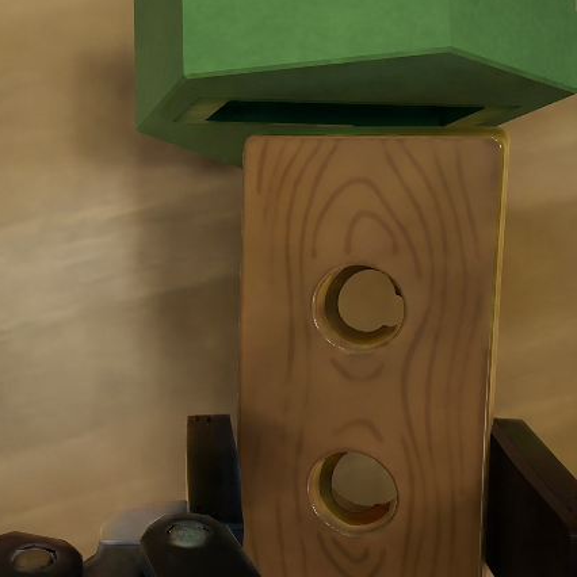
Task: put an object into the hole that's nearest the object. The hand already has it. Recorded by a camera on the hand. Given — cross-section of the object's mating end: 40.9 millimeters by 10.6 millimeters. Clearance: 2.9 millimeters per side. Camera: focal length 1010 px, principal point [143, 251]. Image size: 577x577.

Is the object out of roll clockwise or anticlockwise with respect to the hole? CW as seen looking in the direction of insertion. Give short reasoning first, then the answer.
Across its leading end, its midline runs from [252, 125] to [505, 126]
Matched to the hole, that would run from [251, 126] to [487, 126]
So it's rolled about 36° anticlockwise
=> anticlockwise
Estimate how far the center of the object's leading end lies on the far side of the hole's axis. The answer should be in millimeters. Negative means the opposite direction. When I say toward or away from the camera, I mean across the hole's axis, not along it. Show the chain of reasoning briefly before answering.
Leading end at [372, 126], hole at [343, 114]
Gap along the axis ≈ 6.6 mm
Pushed straight in, it lands at [370, 85]
Its miss has a component of 26.7 px nearer to the camera
Scale that way ≈ 1.4 px/mm
Offset = 26.7 / 1.4 = 19.1 mm
=> -19.1
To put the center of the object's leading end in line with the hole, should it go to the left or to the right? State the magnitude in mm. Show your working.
Leading end at [372, 126], hole at [343, 114]
Gap along the axis ≈ 6.6 mm
Pushed straight in, it lands at [370, 85]
Its miss has a component of 28.7 px to the right
Scale that way ≈ 6.07 px/mm
Offset = 28.7 / 6.07 = 4.7 mm
=> left, 4.7 mm
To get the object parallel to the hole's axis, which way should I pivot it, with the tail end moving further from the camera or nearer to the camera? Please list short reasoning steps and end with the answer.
If it were straight, the object would be seen about 78° from end-on
It's seen about 90° from end-on
Its tail end leans 90 - 78 = 12° further from the camera, so its leading end points nearer to the camera
=> nearer
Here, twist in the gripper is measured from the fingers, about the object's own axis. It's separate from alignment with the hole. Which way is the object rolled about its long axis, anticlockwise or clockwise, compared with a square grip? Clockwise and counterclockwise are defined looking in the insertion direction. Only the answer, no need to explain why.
anticlockwise
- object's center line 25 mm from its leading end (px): [367, 282]
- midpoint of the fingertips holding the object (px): [347, 467]
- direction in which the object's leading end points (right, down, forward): [0.00, -0.99, -0.13]
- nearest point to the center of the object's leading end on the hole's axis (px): [344, 150]
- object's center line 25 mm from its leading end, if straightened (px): [378, 283]
